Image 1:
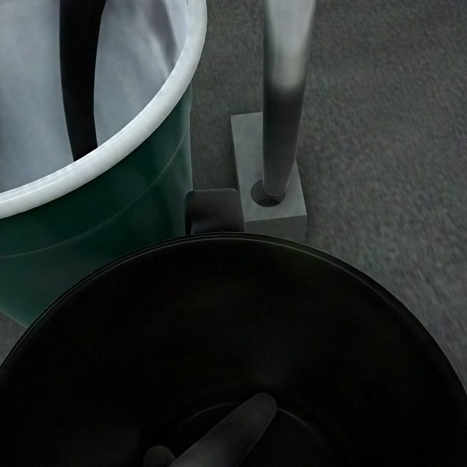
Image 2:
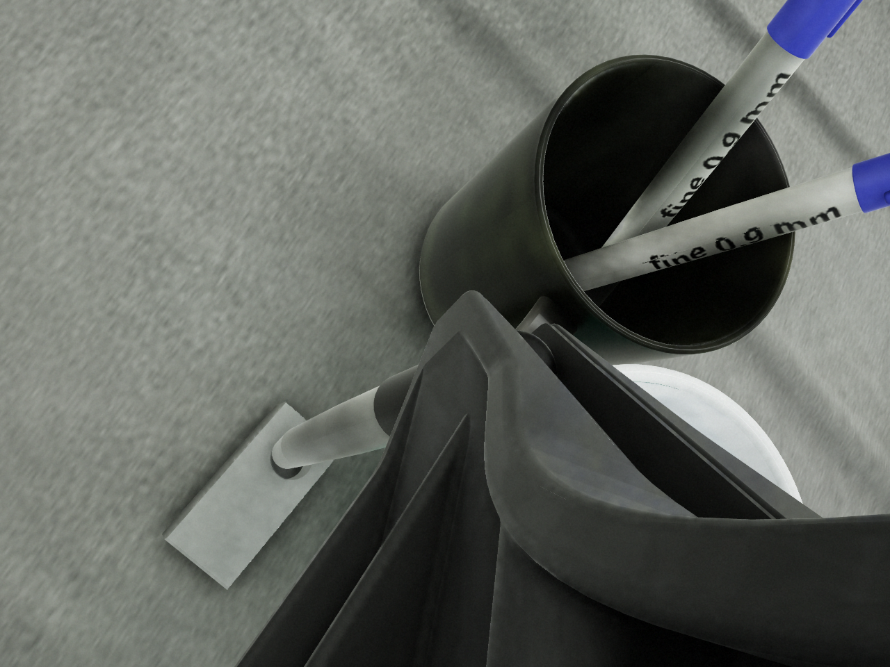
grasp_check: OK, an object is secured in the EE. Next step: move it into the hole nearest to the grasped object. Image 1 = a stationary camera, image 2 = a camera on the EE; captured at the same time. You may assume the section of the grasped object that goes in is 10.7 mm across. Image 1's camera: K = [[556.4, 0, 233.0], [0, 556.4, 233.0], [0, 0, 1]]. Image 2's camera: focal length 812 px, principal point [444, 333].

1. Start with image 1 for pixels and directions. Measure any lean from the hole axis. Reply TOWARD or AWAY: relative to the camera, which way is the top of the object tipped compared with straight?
TOWARD

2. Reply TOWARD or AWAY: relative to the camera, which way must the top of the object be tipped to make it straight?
AWAY

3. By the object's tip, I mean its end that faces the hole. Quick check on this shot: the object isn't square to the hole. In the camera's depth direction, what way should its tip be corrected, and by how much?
Toward the camera, 6°

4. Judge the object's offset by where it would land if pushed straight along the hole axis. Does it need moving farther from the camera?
No.

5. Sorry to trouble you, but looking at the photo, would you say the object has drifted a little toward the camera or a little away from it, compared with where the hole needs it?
away

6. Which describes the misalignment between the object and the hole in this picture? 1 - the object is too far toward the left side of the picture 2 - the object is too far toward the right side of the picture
2

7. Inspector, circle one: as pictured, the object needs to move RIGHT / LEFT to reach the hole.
Left

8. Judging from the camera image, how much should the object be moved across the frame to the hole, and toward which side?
3 mm toward the left

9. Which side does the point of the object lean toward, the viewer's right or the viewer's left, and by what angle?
The viewer's left, 3°
